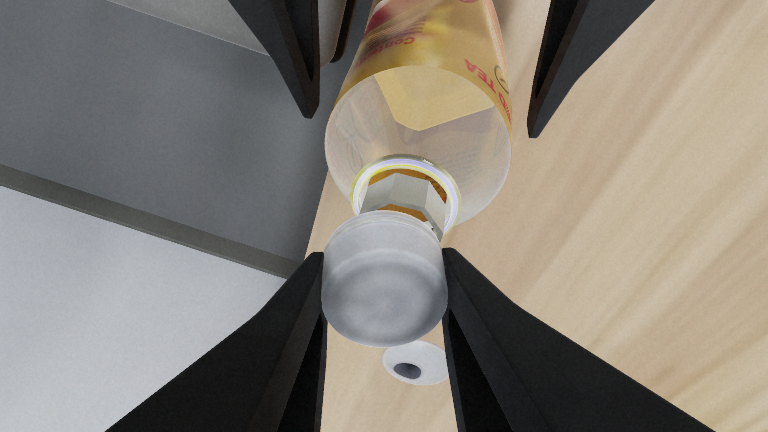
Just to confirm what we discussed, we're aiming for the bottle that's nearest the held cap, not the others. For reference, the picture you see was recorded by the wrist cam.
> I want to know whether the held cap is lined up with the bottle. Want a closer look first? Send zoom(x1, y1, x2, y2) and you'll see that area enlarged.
zoom(260, 140, 460, 340)
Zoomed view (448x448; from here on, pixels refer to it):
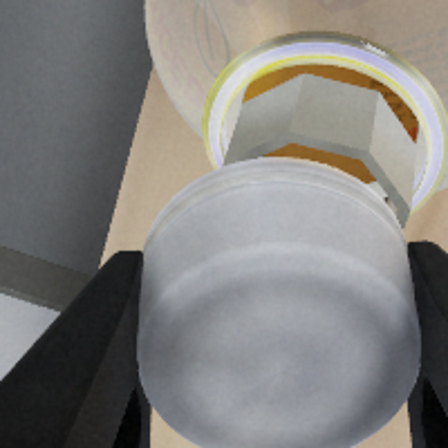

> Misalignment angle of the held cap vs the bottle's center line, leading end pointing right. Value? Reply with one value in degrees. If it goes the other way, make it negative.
-10

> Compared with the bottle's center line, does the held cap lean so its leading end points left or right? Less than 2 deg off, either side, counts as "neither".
Left

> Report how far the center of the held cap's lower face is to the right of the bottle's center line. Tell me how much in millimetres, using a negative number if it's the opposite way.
-2.3

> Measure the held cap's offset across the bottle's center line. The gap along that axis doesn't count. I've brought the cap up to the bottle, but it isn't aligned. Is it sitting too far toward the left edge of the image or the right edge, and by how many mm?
The left edge, 2.3 mm

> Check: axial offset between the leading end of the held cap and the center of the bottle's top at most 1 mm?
No
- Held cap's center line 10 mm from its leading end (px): [278, 330]
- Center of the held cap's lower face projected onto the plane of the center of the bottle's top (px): [288, 217]

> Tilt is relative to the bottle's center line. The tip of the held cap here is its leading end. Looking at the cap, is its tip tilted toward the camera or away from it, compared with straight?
away
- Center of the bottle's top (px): [308, 215]
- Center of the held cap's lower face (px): [275, 271]
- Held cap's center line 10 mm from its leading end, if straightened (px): [259, 336]
